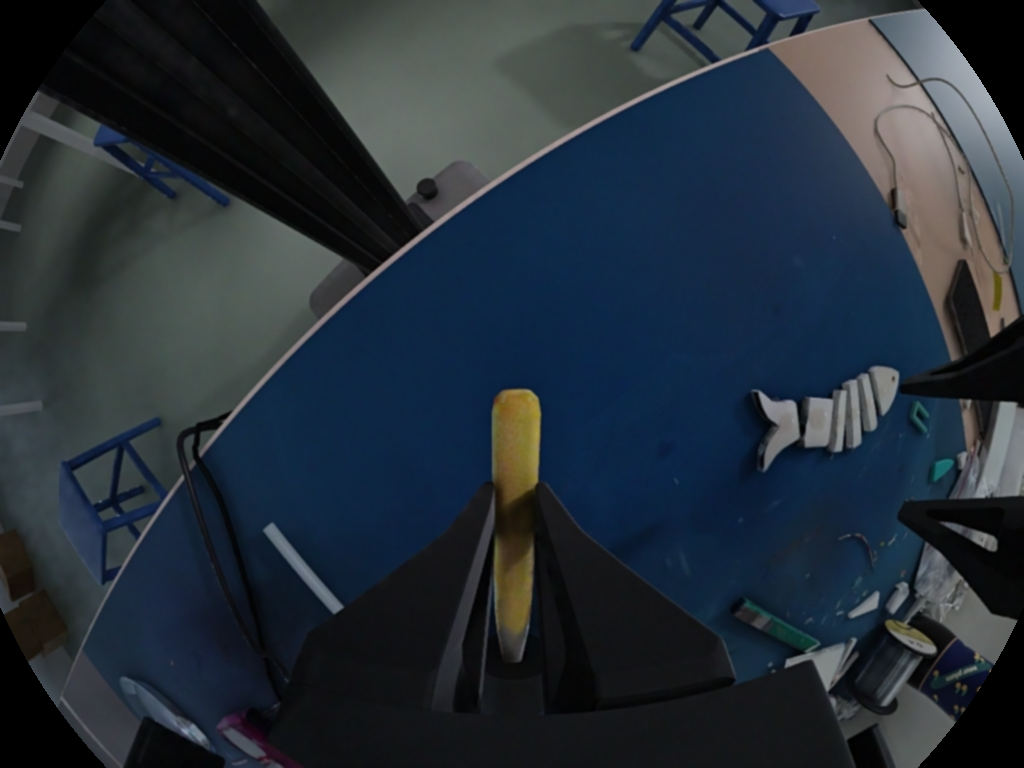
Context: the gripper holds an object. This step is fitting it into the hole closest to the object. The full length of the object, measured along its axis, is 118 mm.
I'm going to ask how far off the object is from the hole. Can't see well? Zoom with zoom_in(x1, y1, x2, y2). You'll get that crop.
zoom_in(440, 570, 560, 690)
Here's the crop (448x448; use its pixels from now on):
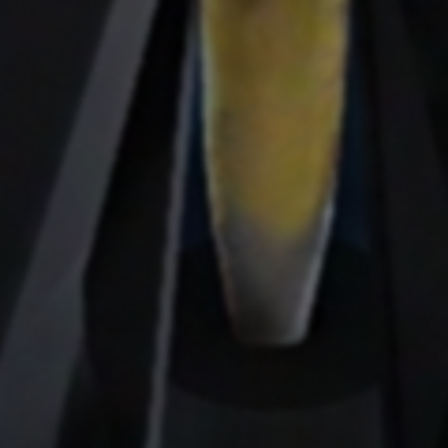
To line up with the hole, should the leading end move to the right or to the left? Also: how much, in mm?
Right, 1 mm
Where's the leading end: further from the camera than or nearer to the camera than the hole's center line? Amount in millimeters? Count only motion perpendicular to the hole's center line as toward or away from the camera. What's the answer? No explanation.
Nearer, 5 mm
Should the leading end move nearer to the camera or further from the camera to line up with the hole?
Further
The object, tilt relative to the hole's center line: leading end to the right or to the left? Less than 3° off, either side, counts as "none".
none
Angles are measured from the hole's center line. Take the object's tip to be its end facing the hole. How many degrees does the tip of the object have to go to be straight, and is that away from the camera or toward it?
12°, toward the camera
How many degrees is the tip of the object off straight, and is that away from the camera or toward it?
12°, away from the camera
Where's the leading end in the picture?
(268, 332)
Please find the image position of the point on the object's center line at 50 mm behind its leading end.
(273, 41)
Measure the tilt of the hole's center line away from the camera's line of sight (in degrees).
46°
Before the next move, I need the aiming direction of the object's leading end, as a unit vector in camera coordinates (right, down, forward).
[-0.01, 0.96, 0.27]
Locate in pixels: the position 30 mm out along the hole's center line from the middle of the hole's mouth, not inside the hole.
(277, 121)
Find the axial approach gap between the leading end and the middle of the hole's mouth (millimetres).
2 mm
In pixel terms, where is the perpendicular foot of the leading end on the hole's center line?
(274, 306)
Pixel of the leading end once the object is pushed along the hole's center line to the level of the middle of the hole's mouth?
(268, 341)
